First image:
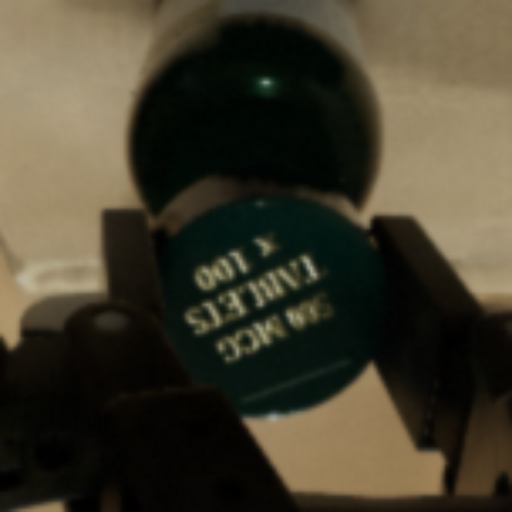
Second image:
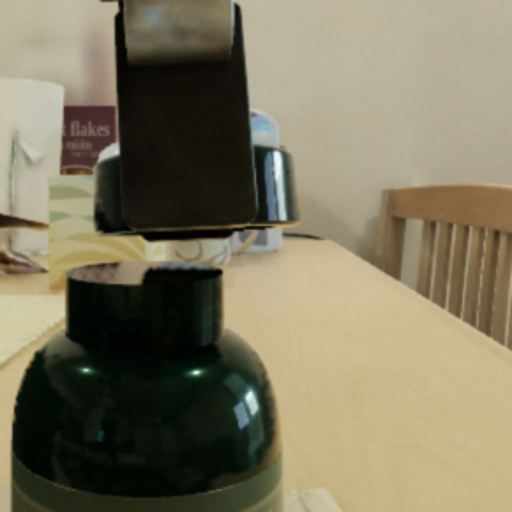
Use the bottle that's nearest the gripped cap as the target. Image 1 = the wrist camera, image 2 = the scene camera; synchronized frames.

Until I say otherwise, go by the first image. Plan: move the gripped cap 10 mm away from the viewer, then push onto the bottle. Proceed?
Not yet. That move goes the wrong way. Tilt the gripped cap's rear end 7.0° to the left, pivoting on its leading end. Shift the gripped cap 10 mm toward the viewer. Then slide it straight on.
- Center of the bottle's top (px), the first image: [252, 201]
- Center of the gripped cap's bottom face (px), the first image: [255, 276]
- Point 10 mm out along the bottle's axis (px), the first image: [252, 226]
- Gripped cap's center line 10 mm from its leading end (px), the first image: [262, 303]
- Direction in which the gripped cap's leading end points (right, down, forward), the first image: [0.00, -0.40, 0.91]
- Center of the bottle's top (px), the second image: [143, 271]
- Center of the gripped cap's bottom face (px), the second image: [196, 231]
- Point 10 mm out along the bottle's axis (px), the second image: [142, 219]
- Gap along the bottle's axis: 8 mm
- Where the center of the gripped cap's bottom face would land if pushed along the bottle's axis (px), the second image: [197, 270]
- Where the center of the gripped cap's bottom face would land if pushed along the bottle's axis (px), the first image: [255, 255]

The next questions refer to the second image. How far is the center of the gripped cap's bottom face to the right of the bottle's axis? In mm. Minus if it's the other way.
+10
